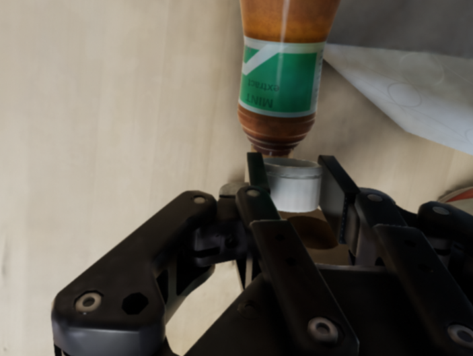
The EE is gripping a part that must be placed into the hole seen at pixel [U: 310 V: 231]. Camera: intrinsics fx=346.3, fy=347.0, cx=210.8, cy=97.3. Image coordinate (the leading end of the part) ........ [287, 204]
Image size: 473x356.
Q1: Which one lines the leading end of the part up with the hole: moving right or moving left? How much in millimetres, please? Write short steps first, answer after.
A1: Leading end at [287, 204], hole at [310, 231]
Gap along the axis ≈ 22.7 mm
Pushed straight in, it lands at [282, 248]
Its miss has a component of 26.1 px left
Scale that way ≈ 2.09 px/mm
Offset = 26.1 / 2.09 = 12.5 mm
Final answer: right, 12.5 mm
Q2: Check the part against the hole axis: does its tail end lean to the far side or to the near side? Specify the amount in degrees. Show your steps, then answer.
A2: Leading end at [287, 204]
10 mm back along its center line: [288, 183]
If it were straight, that would be at [289, 184]
The difference has a component of 2.0 px to the far side
At about 0.91 px/mm, that's 2.0 / 0.91 = 2.2 mm
Its tail end leans asin(2.2 / 10) = 13° that way, so its leading end points to the near side
Final answer: far side, 13°
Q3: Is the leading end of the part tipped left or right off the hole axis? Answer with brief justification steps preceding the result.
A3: Leading end at [287, 204]
10 mm back along its center line: [288, 183]
If it were straight, that would be at [289, 184]
The difference has a component of 1.5 px left
At about 2.23 px/mm, that's 1.5 / 2.23 = 0.7 mm
Its tail end leans asin(0.7 / 10) = 4° that way, so its leading end points right
Final answer: right
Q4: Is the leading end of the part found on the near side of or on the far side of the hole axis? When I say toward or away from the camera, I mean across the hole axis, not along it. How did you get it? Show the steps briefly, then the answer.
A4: Leading end at [287, 204], hole at [310, 231]
Gap along the axis ≈ 22.7 mm
Pushed straight in, it lands at [282, 248]
Its miss has a component of 22.6 px to the near side
Scale that way ≈ 1.13 px/mm
Offset = 22.6 / 1.13 = 20.0 mm
Final answer: near side
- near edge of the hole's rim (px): [310, 248]
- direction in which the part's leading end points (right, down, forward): [-0.05, 1.00, -0.03]
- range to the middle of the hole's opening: 20.1 cm
